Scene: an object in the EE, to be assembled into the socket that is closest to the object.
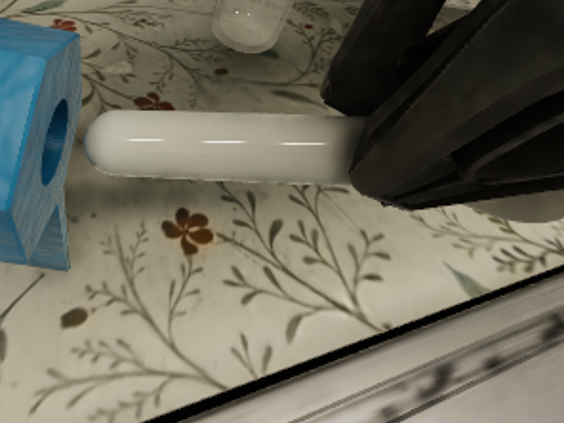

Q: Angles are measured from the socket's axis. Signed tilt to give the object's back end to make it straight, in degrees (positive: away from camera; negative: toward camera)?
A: +4°
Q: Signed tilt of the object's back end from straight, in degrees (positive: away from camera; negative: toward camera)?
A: -4°
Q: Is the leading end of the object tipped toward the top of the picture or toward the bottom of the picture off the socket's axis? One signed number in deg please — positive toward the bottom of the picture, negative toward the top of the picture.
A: 8
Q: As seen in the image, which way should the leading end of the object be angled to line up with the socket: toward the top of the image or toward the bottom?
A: top
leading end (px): (84, 141)
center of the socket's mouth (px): (55, 141)
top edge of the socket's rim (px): (65, 98)
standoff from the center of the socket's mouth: 5.1 mm
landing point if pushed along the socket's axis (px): (59, 136)
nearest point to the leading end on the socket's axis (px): (81, 146)
